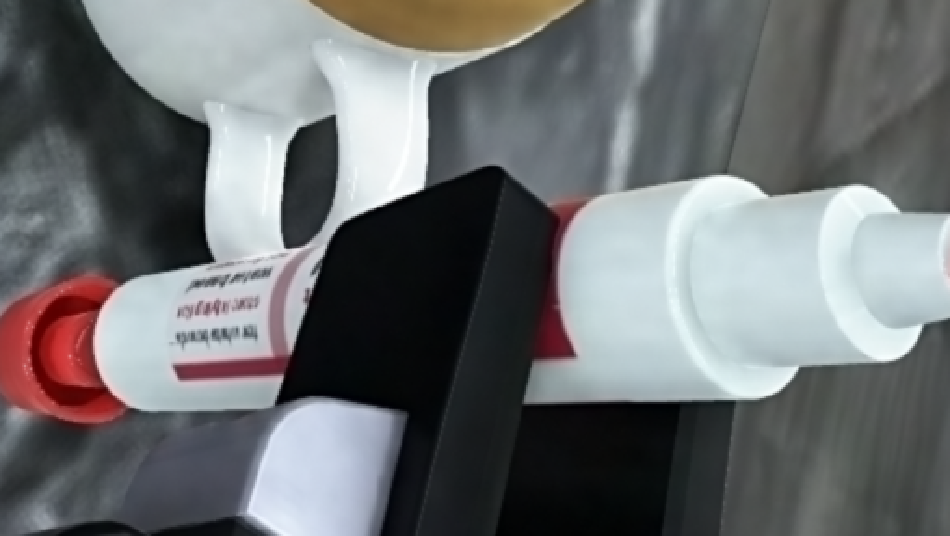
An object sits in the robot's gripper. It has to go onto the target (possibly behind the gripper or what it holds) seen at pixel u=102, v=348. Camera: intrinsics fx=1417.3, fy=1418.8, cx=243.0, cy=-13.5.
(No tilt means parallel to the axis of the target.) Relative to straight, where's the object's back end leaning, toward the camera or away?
It's leaning away from the camera.
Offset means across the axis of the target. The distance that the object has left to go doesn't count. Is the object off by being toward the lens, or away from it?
Away from the lens, 5.8 mm.
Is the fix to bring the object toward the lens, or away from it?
Toward the lens, 5.8 mm.
